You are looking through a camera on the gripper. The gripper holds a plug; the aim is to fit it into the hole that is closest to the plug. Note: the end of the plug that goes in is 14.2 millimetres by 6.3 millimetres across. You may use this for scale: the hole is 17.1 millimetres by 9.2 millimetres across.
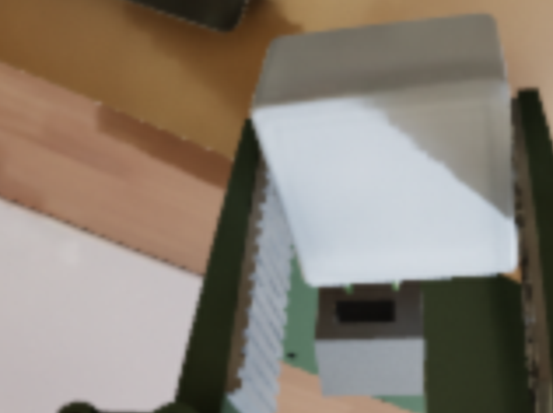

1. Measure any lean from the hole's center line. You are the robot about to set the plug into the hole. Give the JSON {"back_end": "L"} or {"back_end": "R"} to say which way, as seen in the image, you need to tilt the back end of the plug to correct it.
{"back_end": "R"}
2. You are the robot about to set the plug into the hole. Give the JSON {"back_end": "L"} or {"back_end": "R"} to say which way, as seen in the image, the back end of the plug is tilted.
{"back_end": "L"}
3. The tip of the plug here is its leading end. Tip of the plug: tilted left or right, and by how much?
Right by 7°
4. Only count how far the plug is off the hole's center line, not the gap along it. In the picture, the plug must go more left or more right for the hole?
More left
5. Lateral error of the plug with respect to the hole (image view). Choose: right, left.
Right
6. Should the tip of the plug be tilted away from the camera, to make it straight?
No
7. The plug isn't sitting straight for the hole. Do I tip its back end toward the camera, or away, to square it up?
Away
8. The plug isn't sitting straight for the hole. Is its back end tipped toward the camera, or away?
Toward
